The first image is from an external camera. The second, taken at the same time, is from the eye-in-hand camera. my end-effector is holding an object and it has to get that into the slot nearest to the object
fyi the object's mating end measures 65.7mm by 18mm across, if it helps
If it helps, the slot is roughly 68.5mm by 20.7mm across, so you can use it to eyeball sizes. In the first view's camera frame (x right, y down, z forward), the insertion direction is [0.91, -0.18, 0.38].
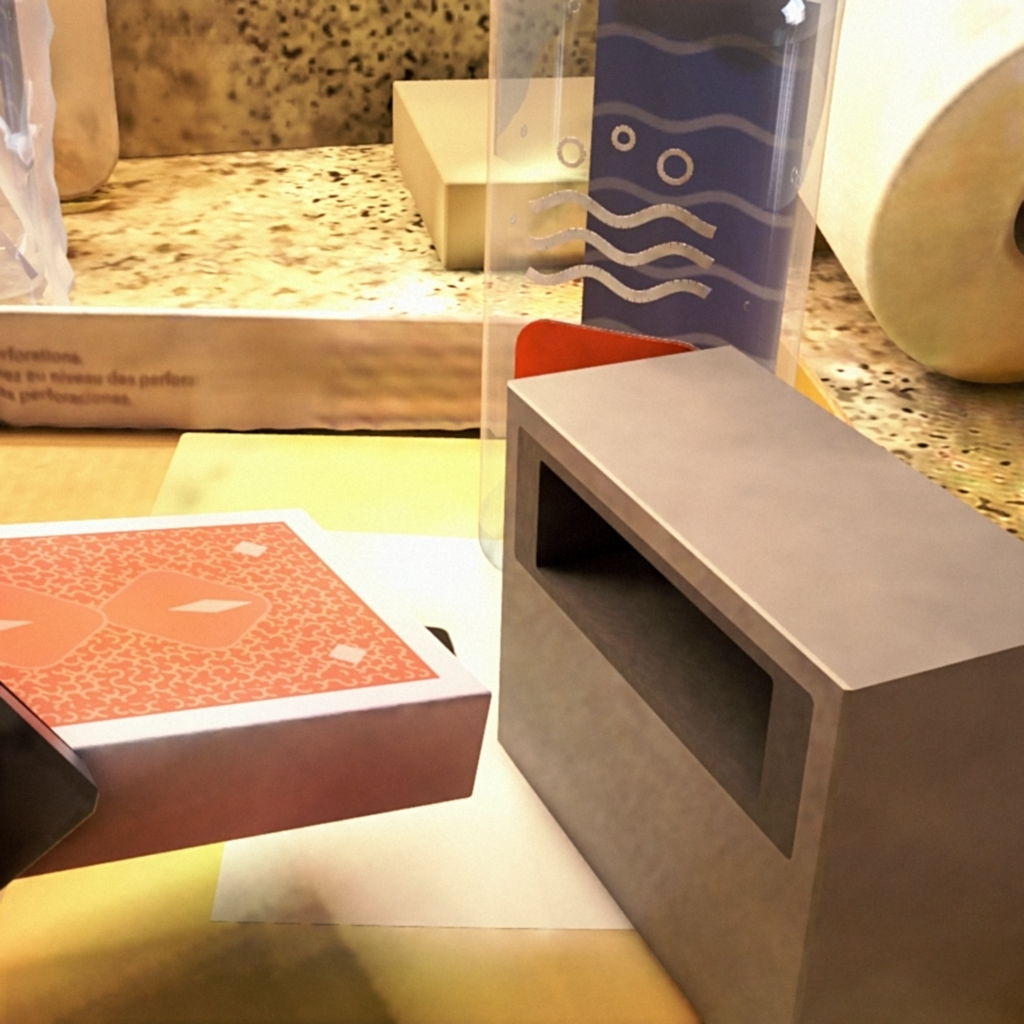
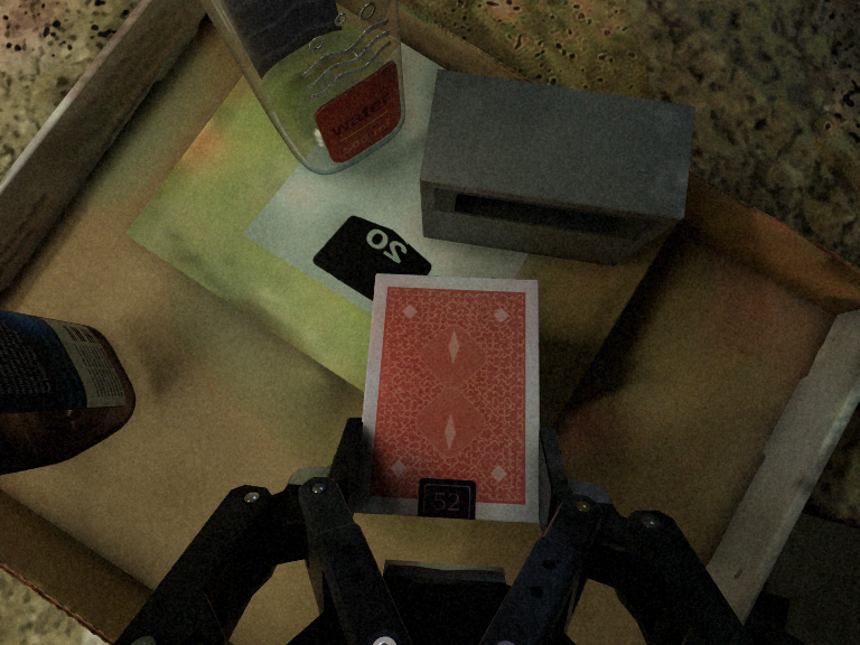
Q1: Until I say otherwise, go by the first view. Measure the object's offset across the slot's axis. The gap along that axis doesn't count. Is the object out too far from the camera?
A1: Yes
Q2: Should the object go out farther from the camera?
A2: No
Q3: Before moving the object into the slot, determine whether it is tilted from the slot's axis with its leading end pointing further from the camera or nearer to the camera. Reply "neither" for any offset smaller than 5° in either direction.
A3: Further
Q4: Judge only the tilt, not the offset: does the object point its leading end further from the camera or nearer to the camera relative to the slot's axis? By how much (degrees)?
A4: Further, 11°
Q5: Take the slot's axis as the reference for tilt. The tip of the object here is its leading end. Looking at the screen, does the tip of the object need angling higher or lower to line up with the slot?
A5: Higher
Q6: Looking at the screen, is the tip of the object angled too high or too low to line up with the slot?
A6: Too low
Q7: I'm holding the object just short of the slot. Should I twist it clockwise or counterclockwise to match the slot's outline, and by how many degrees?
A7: Clockwise, 2 degrees.
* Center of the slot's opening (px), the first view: [638, 615]
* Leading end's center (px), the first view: [381, 639]
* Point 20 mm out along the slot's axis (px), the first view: [514, 643]
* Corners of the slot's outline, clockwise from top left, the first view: [539, 456], [774, 679], [757, 809], [535, 566]
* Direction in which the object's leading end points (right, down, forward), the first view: [0.84, -0.06, 0.54]
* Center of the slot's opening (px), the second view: [540, 215]
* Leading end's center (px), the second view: [456, 284]
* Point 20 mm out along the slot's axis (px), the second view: [533, 264]
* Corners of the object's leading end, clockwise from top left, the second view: [375, 272], [539, 279], [531, 295], [380, 288]
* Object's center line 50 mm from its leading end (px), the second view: [451, 403]
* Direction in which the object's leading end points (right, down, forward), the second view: [0.05, -0.95, 0.31]
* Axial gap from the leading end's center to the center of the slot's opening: 30 mm
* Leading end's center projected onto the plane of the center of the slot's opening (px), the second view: [466, 216]
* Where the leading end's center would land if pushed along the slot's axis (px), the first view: [549, 602]
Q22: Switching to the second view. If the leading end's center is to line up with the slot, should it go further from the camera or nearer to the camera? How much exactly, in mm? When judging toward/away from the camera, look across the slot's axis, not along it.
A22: Nearer, 12 mm
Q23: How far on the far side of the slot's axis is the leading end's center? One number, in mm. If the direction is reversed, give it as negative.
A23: 12
